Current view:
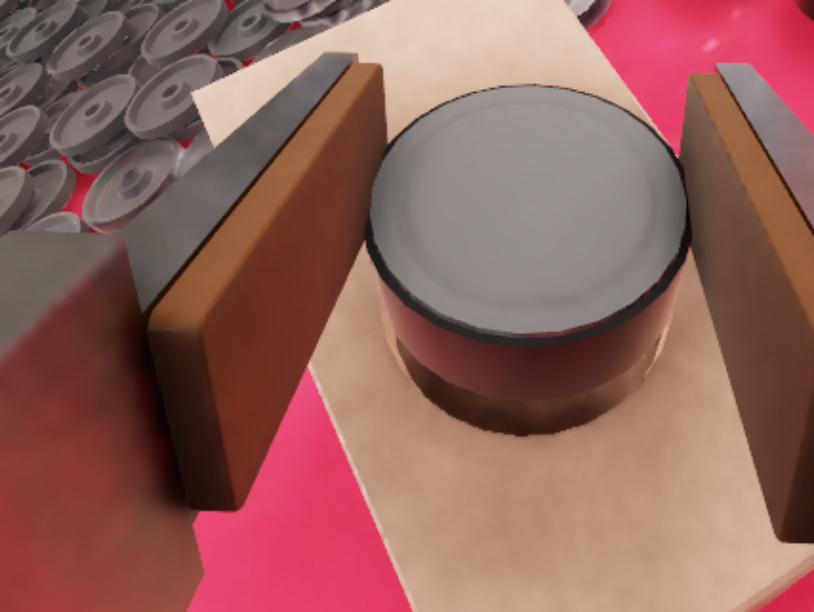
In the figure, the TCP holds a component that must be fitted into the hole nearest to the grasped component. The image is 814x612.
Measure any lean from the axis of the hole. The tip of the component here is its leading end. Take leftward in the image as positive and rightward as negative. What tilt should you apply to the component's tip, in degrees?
-2°
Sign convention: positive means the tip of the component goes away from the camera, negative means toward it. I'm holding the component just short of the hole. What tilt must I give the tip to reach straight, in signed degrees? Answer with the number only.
16
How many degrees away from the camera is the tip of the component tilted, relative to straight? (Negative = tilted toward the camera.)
-16°
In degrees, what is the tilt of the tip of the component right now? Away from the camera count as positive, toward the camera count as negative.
-16°
